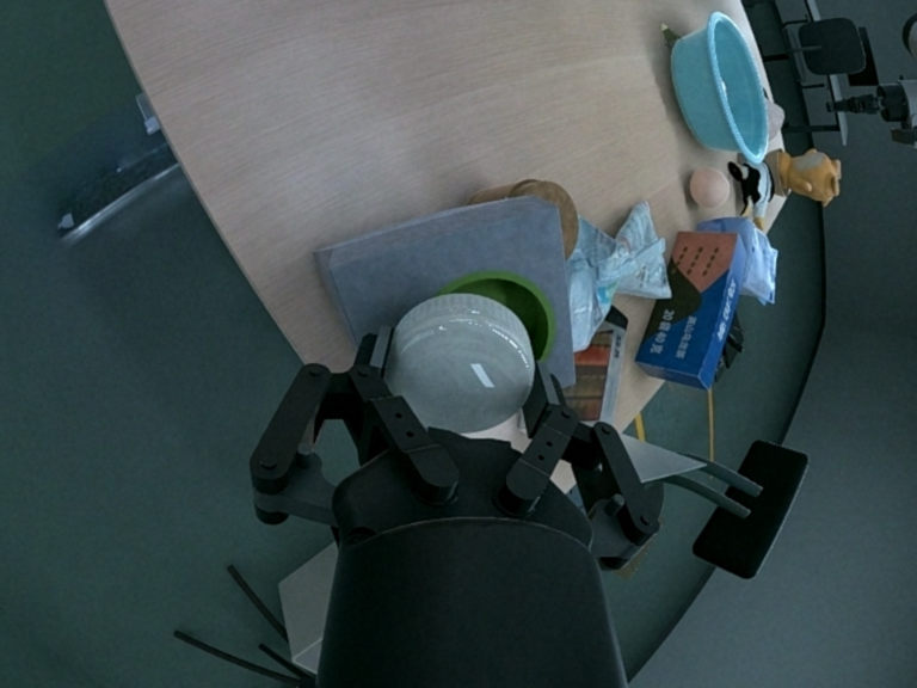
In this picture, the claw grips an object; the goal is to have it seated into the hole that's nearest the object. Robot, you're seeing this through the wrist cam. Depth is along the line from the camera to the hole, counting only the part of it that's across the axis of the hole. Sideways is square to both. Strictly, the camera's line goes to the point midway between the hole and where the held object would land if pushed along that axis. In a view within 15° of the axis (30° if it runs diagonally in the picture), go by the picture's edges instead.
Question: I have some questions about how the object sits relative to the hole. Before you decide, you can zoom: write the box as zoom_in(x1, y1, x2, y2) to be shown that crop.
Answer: zoom_in(320, 190, 710, 580)
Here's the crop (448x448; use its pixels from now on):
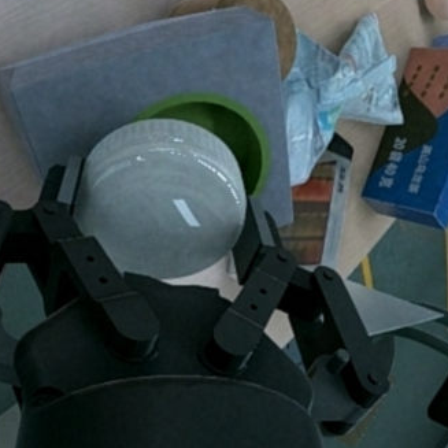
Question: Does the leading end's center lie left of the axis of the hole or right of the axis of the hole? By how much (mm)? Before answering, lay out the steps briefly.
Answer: Leading end at [161, 189], hole at [190, 174]
Gap along the axis ≈ 19.9 mm
Pushed straight in, it lands at [152, 168]
Its miss has a component of 31.9 px left
Scale that way ≈ 2.1 px/mm
Offset = 31.9 / 2.1 = 15.2 mm
Answer: 15.2 mm left
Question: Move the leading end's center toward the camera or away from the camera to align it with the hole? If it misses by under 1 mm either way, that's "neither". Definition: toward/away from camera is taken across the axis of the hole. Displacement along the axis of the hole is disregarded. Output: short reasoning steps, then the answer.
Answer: Leading end at [161, 189], hole at [190, 174]
Gap along the axis ≈ 19.9 mm
Pushed straight in, it lands at [152, 168]
Its miss has a component of 22.1 px toward the camera
Scale that way ≈ 1.79 px/mm
Offset = 22.1 / 1.79 = 12.3 mm
Answer: Away
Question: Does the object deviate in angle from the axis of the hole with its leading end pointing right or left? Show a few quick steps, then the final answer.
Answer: Leading end at [161, 189]
20 mm back along its center line: [161, 218]
If it were straight, that would be at [171, 214]
The difference has a component of 11.4 px left
At about 2.49 px/mm, that's 11.4 / 2.49 = 4.6 mm
Its back end leans asin(4.6 / 20) = 13° that way, so its leading end points right
Answer: Right
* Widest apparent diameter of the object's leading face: 160 px
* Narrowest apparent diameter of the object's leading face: 130 px
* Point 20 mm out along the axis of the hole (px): [202, 195]
